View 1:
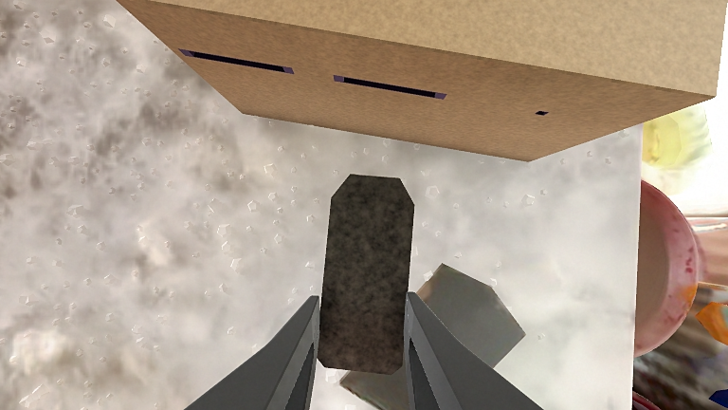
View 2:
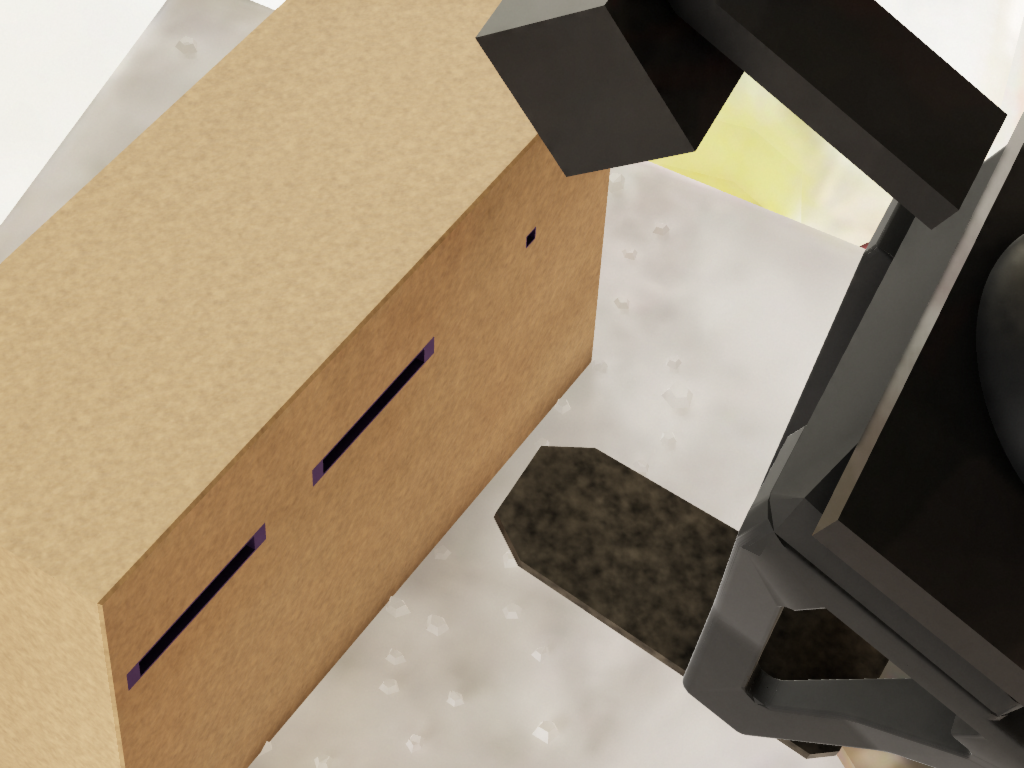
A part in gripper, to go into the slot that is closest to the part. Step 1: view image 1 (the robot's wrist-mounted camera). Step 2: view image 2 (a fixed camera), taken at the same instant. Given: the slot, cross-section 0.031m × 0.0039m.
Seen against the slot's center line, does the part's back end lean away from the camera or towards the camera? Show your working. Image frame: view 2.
If it were straight, the part would be seen about 72° from end-on
It's seen about 86° from end-on
Its back end leans 86 - 72 = 14° away from the camera, so its leading end points towards the camera
=> Away
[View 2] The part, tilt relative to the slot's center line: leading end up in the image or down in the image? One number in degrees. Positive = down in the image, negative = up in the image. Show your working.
Leading end at (517, 481)
50 mm back along its center line: (766, 636)
If it were straight, that would be at (770, 617)
The difference has a component of 18.4 px down in the image
At about 5.95 px/mm, that's 18.4 / 5.95 = 3.1 mm
Its back end leans asin(3.1 / 50) = 4° that way, so its leading end points up in the image
=> -4
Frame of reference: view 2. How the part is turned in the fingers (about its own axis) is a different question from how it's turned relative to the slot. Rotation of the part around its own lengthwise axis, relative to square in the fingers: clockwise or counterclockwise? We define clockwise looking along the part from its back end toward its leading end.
Counterclockwise
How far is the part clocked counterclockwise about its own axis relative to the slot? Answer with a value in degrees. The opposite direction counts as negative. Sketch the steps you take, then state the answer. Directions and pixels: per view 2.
Across its leading end, its midline runs from (491, 518) to (542, 444)
Matched to the slot, that would run from (492, 518) to (542, 445)
So it's rolled about 2° counterclockwise
=> 2
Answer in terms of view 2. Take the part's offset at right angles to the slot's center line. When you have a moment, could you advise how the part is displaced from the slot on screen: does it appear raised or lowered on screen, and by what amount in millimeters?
Raised, 0.9 mm
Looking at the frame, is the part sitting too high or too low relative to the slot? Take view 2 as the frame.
Too high
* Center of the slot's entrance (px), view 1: (389, 87)
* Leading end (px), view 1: (374, 176)
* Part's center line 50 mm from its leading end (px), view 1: (362, 318)
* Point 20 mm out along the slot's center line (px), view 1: (379, 146)
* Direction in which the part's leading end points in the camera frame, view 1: [0.08, -0.98, -0.19]
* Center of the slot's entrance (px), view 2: (374, 410)
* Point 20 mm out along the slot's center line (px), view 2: (469, 461)
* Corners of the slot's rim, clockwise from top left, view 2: (424, 348), (424, 362), (323, 473), (323, 459)
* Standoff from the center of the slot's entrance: 29.9 mm
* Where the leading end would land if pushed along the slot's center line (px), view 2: (374, 404)
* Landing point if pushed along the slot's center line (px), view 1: (390, 85)
